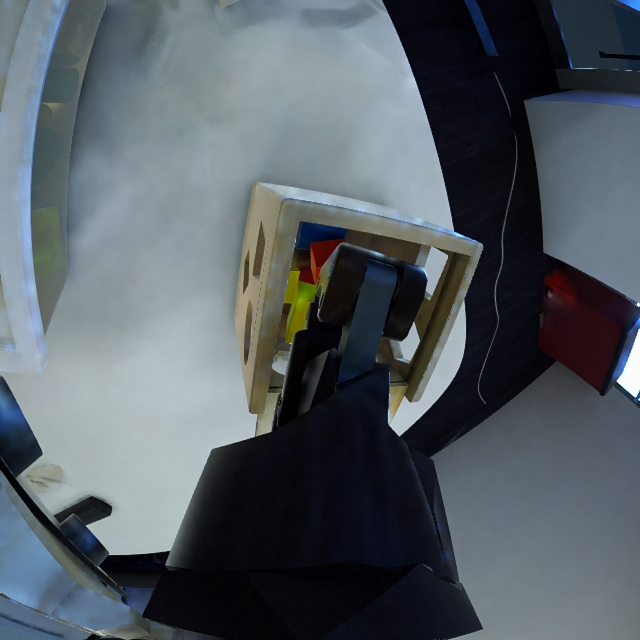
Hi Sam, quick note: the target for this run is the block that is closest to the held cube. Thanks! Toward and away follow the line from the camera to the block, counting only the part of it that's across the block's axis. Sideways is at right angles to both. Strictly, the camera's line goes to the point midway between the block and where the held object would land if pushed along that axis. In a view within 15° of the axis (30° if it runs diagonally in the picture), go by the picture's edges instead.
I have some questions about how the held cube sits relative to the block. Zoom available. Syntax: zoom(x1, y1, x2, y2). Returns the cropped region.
zoom(220, 230, 350, 360)
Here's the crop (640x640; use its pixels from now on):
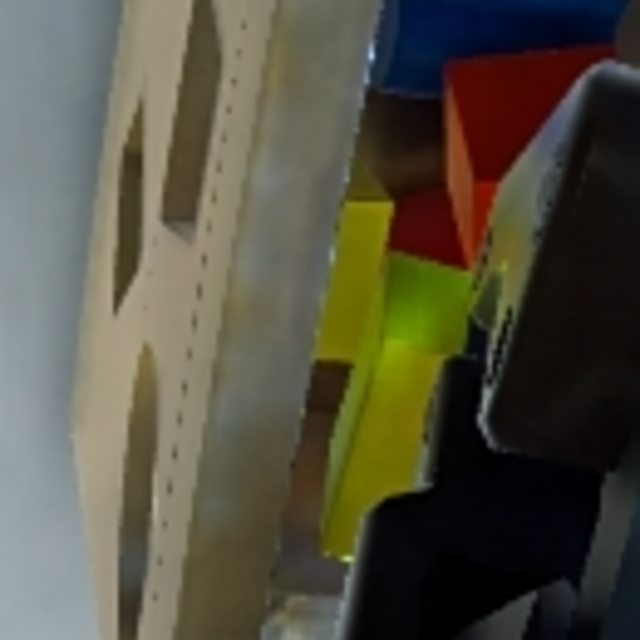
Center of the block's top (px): (292, 278)
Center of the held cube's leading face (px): (464, 376)
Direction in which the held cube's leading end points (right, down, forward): [-0.04, -0.46, 0.89]
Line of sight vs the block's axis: 25°
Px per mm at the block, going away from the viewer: 5.6
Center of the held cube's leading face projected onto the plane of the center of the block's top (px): (382, 250)
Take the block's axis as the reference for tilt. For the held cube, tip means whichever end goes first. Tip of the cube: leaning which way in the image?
Right
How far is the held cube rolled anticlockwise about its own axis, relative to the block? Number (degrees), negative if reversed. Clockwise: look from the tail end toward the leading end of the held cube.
-5
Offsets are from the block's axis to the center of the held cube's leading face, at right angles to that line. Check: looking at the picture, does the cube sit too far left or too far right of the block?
Too far right
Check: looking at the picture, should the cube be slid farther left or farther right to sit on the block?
Farther left
